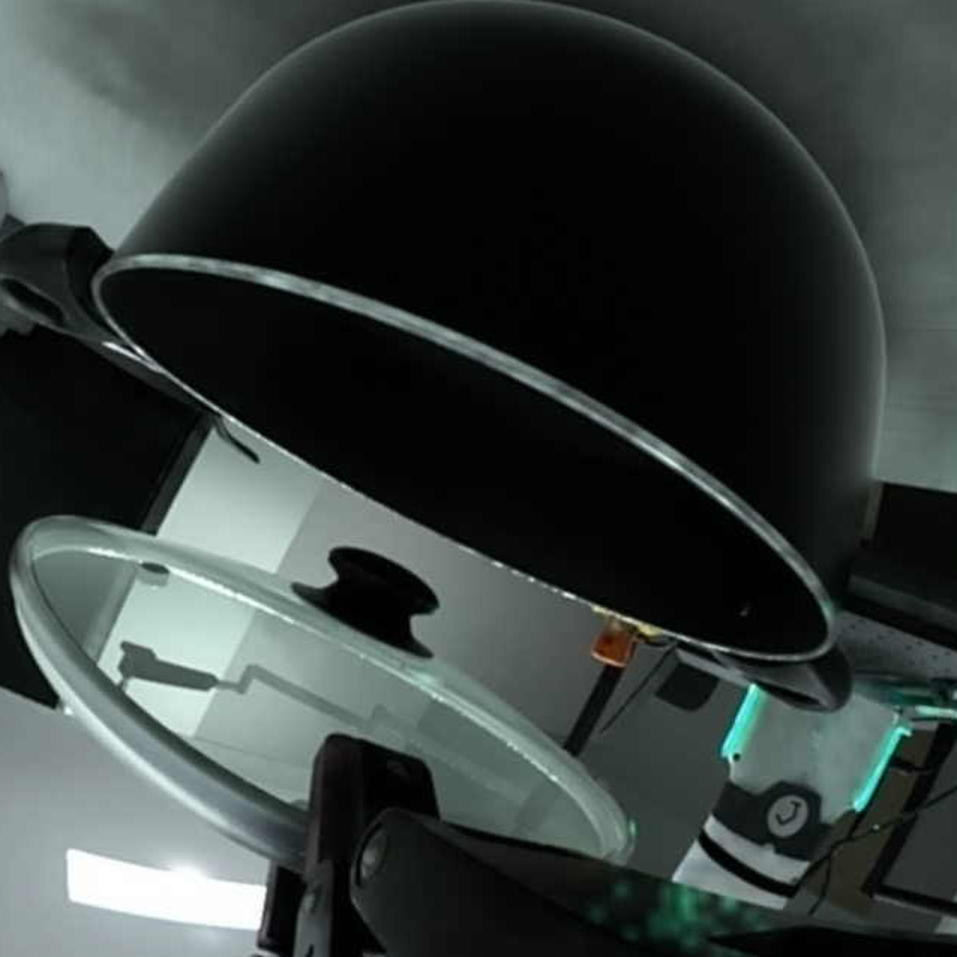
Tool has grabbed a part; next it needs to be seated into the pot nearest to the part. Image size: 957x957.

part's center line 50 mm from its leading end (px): (332,675)
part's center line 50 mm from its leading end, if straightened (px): (333,675)

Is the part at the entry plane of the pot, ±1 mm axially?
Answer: no
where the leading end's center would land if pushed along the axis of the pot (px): (421,505)
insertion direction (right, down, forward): [0.46, -0.88, 0.12]

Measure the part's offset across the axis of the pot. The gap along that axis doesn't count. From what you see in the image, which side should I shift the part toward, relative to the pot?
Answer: The right

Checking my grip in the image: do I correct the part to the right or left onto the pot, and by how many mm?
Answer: Right, 6 mm
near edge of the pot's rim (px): (522,383)
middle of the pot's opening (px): (441,504)
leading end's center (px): (393,560)

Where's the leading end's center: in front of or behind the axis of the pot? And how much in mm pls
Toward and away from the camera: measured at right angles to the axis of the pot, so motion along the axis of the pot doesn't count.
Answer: Hard to tell from this view: probably between 29 mm behind and 45 mm behind. I'd look again from closer, or from another side.
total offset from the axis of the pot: 33 mm
